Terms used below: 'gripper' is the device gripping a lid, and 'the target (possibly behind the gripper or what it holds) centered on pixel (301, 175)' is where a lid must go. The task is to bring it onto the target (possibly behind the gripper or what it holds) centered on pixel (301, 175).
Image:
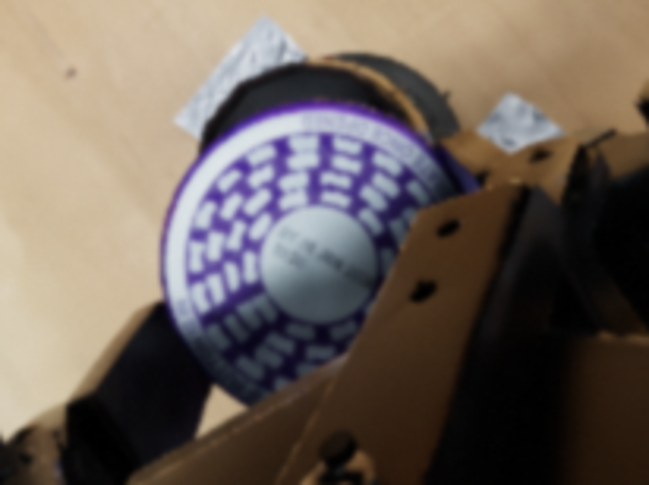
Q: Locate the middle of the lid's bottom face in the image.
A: (320, 255)
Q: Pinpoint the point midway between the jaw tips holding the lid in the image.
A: (324, 254)
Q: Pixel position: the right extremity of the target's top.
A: (418, 176)
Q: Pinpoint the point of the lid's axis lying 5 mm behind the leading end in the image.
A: (318, 261)
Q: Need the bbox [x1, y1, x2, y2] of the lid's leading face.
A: [167, 99, 480, 410]
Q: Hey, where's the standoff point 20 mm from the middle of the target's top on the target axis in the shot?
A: (286, 178)
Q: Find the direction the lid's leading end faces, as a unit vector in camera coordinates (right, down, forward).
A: [0.09, -0.02, 1.00]
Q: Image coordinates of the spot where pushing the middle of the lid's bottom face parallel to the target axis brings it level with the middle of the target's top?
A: (336, 236)
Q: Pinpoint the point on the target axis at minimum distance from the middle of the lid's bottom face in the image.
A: (278, 180)
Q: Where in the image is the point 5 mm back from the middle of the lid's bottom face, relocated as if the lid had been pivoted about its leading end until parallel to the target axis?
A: (316, 259)
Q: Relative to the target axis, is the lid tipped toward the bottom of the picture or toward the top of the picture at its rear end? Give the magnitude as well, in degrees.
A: 4° down
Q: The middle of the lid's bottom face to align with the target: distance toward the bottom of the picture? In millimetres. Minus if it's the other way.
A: -15.9
